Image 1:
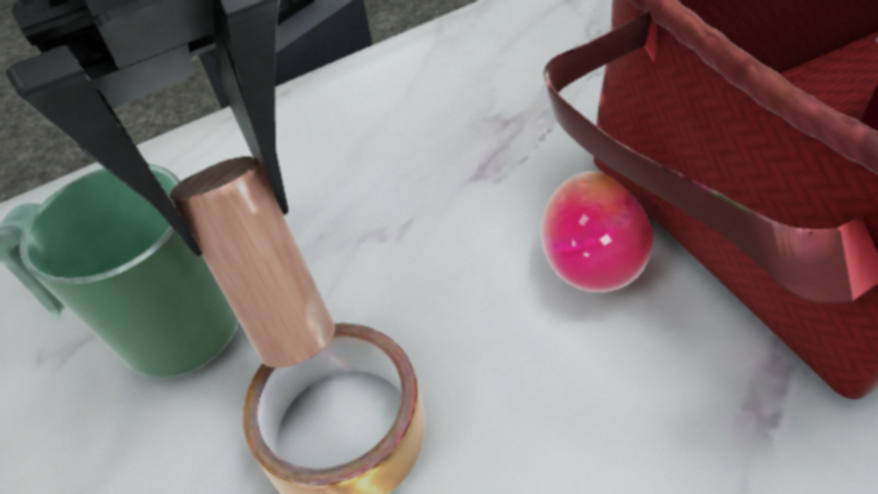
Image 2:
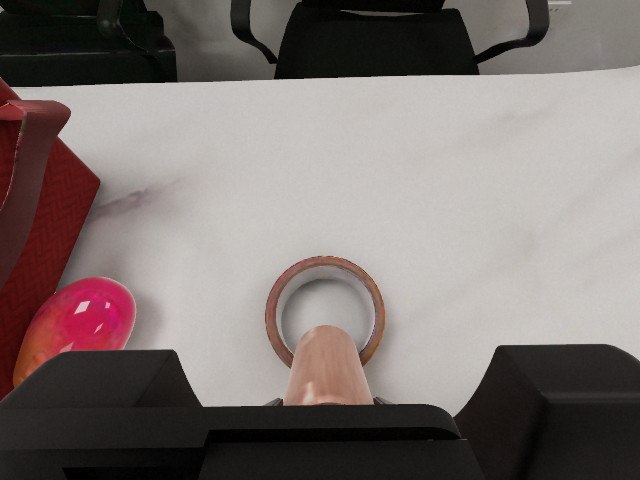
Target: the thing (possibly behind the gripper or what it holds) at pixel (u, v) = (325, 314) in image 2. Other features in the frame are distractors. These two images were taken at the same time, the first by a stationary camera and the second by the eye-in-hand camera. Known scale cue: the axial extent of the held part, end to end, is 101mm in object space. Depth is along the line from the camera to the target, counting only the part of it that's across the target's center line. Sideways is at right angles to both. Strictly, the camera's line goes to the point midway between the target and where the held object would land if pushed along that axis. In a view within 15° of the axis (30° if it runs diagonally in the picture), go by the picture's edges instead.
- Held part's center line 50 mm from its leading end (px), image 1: (259, 264)
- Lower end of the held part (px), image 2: (326, 355)
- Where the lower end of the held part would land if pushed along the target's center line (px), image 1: (305, 356)
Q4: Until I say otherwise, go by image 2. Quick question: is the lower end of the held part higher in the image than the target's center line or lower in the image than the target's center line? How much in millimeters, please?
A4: Lower, 30.7 mm
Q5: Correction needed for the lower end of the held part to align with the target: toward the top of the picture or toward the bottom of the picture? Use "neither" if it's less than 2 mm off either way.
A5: Up
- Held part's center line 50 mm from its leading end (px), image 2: (326, 390)
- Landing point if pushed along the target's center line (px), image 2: (325, 356)
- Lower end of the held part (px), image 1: (298, 341)
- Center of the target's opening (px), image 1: (329, 397)
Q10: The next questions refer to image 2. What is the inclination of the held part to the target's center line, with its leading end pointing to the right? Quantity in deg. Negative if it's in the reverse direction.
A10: 1
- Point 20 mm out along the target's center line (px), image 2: (325, 309)
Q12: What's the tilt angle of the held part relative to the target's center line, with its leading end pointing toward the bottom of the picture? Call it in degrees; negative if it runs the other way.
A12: -22
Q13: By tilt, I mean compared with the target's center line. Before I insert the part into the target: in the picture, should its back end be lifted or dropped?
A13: Lifted
